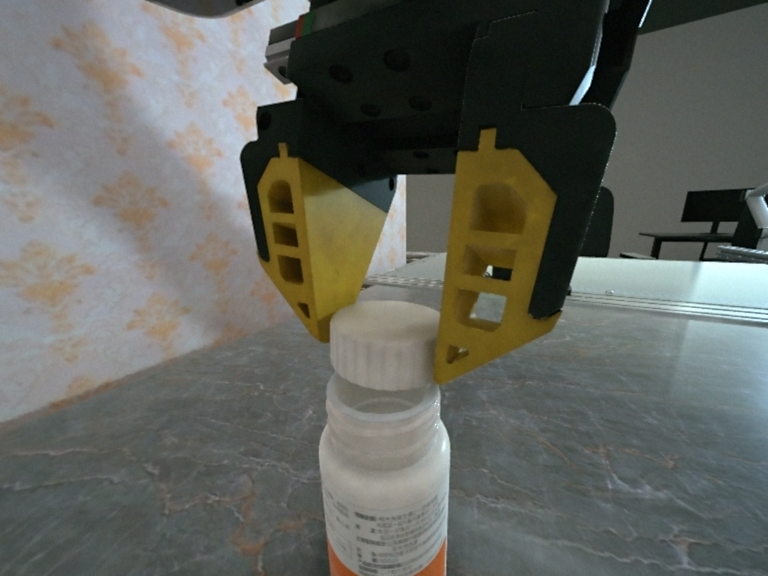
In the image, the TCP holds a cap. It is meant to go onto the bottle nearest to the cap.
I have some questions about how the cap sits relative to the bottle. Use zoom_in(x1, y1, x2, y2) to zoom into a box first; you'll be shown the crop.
zoom_in(270, 270, 500, 500)
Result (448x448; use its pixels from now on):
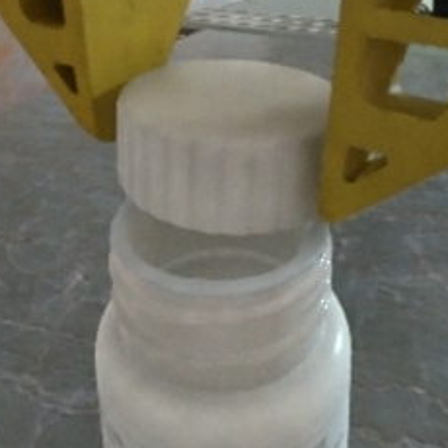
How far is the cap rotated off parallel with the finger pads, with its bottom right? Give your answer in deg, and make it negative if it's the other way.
2
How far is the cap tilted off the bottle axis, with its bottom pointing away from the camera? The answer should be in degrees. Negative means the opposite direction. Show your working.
If it were straight, the cap would be seen about 62° from end-on
It's seen about 61° from end-on
Its top leans 62 - 61 = 1° closer to the camera, so its bottom points farther from the camera
So: 1
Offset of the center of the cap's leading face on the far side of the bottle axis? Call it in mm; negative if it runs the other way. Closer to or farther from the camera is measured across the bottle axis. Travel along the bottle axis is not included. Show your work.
Bottom at [231, 166], bottle at [219, 216]
Gap along the axis ≈ 2.7 mm
Pushed straight on, it lands at [231, 179]
Its miss has a component of 36.6 px farther from the camera
Scale that way ≈ 3.0 px/mm
Offset = 36.6 / 3.0 = 12.2 mm
So: 12.2
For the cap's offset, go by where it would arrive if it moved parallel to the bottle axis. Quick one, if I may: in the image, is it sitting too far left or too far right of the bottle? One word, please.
right
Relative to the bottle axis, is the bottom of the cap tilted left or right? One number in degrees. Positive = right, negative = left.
-3
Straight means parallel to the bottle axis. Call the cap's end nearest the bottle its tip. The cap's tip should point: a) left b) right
b
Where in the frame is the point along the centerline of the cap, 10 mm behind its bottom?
[233, 117]
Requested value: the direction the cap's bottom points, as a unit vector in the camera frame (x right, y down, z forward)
[-0.03, 0.97, 0.26]
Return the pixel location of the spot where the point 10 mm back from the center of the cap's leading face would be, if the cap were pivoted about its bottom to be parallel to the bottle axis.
[230, 116]
